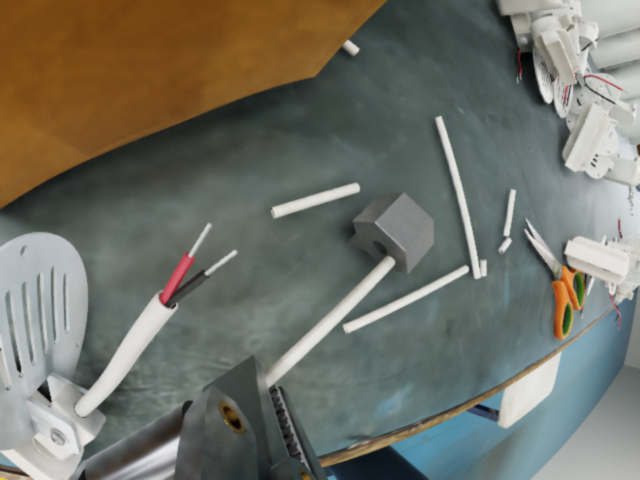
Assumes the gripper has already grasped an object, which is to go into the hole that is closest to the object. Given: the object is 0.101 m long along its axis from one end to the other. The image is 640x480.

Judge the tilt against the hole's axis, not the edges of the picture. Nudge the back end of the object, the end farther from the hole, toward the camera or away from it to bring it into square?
Away from it
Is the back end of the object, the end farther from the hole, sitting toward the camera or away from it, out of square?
Toward the camera
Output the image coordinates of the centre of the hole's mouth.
(380, 247)
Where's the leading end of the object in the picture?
(390, 260)
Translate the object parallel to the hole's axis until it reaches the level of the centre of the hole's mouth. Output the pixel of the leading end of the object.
(392, 258)
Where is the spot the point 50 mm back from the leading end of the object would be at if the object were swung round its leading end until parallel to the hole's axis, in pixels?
(310, 343)
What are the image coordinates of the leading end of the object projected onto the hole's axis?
(378, 249)
